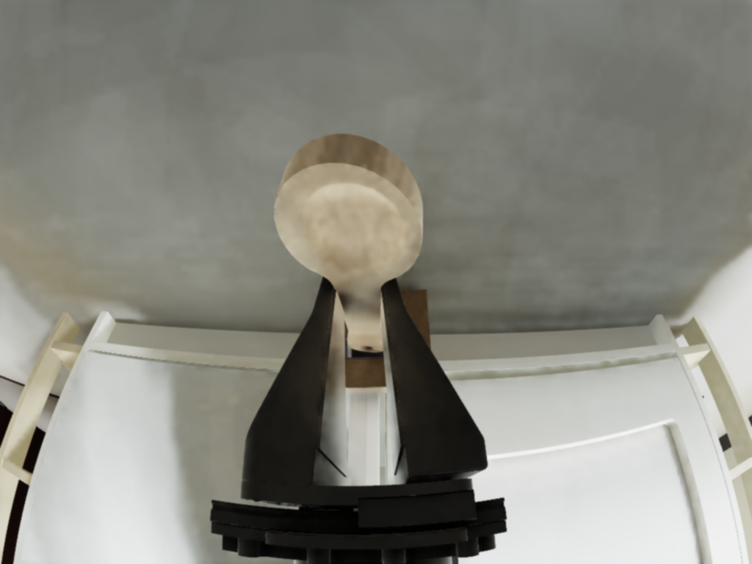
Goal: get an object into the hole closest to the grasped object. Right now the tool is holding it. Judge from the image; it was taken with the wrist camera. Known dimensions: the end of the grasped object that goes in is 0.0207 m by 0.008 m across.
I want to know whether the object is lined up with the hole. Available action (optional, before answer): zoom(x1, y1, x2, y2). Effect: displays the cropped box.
zoom(320, 300, 420, 400)
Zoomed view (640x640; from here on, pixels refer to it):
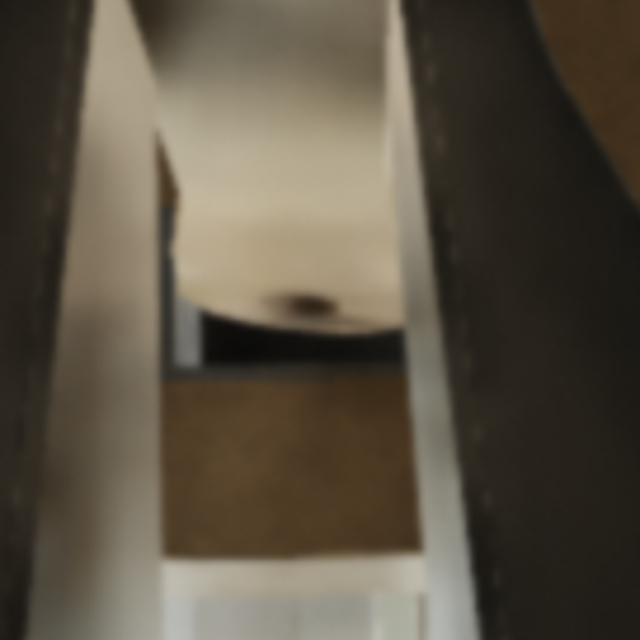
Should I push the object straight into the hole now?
Not yet. Turn the object 6.5° counterclockwise, as seen from its tail end. Then guide it straight in.
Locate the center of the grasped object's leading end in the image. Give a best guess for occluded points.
(309, 287)
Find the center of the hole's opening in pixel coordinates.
(318, 290)
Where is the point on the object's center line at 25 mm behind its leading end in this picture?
(296, 214)
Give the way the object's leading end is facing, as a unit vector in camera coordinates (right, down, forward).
[0.02, 0.41, 0.91]
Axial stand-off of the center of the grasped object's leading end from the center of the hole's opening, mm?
Hard to tell when looking along the axis: about 0 to 13 mm. A look from the side would help.
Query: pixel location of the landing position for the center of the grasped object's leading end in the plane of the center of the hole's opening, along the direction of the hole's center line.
(311, 299)
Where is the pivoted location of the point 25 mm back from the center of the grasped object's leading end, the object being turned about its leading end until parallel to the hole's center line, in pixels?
(300, 216)
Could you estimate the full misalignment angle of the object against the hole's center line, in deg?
0.8°
